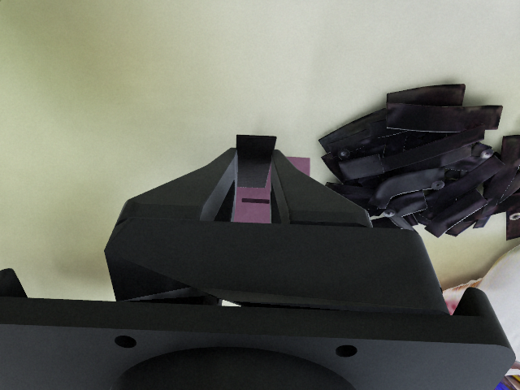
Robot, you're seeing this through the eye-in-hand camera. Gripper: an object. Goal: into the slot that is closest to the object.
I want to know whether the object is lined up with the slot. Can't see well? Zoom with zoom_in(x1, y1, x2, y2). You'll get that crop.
zoom_in(200, 120, 300, 220)
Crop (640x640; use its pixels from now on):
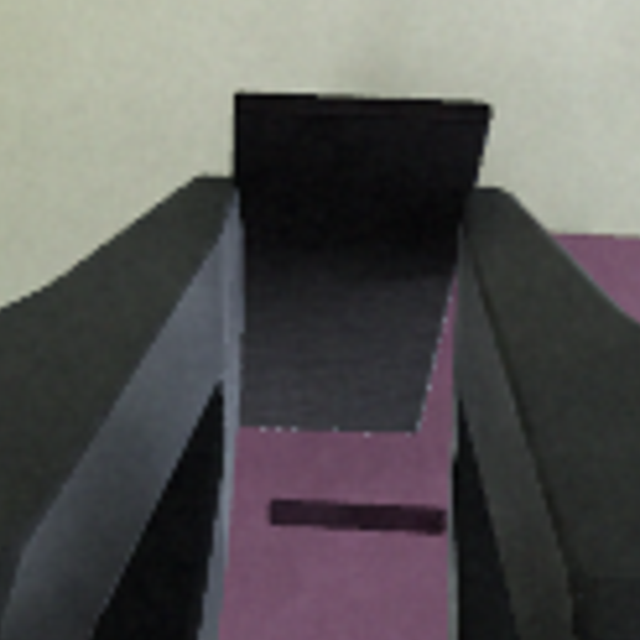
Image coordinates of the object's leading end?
(323, 424)
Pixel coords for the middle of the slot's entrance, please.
(357, 516)
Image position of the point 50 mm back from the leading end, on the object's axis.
(356, 161)
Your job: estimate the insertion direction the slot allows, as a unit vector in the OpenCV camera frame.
[-0.04, 0.30, 0.95]
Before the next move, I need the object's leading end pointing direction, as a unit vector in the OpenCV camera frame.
[-0.06, 0.30, 0.95]
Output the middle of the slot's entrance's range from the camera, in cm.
24.0 cm
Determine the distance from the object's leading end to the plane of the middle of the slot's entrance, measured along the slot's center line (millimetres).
30.2 mm
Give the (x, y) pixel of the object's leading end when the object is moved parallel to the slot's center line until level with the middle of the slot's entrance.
(315, 532)
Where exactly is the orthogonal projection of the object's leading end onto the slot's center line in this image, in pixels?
(371, 406)
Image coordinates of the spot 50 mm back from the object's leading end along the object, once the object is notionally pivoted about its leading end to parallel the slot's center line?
(342, 160)
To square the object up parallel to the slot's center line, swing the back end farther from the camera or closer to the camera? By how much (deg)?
Closer, 0.1 degrees
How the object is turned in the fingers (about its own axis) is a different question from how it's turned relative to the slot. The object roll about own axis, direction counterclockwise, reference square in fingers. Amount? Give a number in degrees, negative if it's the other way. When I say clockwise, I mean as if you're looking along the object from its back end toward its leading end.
1.3
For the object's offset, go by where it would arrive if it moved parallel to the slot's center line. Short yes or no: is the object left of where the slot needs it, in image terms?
Yes
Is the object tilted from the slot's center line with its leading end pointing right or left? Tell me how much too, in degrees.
Left, 0.9 degrees
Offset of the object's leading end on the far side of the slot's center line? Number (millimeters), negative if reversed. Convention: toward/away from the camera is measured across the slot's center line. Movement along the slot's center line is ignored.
-1.8
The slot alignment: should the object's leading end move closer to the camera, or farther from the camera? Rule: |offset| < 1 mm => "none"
Farther
